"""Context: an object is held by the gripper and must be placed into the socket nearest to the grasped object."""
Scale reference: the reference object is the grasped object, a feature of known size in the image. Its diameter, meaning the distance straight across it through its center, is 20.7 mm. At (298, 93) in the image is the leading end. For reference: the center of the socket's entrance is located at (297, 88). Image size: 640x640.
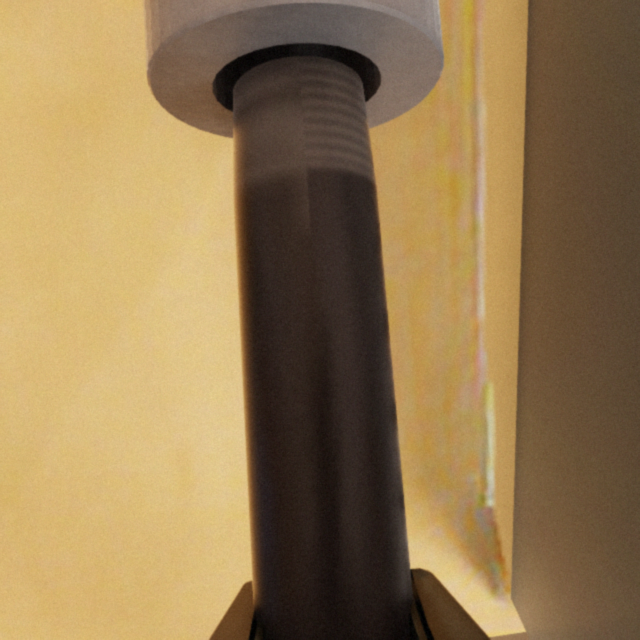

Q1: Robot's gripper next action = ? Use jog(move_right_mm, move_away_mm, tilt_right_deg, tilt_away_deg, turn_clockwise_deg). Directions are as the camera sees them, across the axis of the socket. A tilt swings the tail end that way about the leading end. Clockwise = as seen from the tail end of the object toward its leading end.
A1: jog(-0.1, 0.0, 0, 4, 0)

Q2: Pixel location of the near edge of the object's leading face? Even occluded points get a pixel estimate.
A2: (295, 55)

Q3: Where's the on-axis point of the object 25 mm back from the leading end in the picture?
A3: (309, 256)

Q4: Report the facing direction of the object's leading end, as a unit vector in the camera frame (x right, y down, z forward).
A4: [-0.07, -0.99, 0.16]

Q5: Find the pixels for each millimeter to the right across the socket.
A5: 6.7

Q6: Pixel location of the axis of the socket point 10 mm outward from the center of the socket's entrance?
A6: (301, 153)

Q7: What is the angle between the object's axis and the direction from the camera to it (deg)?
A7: 61

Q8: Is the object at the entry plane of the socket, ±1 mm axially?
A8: Yes

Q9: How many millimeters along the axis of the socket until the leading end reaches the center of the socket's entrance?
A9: 1 mm

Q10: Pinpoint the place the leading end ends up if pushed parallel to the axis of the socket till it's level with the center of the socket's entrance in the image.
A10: (297, 88)

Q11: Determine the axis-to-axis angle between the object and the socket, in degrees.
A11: 4
